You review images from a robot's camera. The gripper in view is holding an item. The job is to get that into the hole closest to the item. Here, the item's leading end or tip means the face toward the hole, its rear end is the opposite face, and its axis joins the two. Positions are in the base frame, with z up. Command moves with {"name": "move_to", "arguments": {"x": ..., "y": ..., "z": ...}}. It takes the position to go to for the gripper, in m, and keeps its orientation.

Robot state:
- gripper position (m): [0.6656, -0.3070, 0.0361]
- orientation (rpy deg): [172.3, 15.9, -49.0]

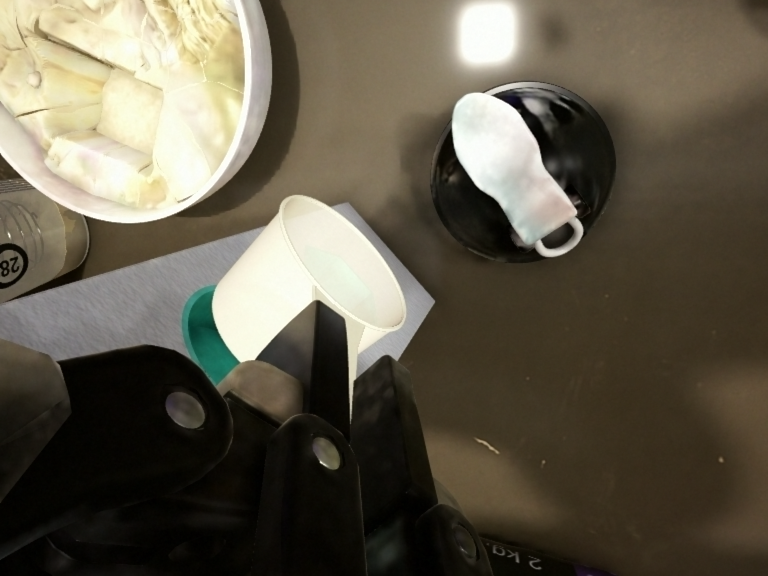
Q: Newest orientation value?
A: [172.3, 15.9, -49.0]
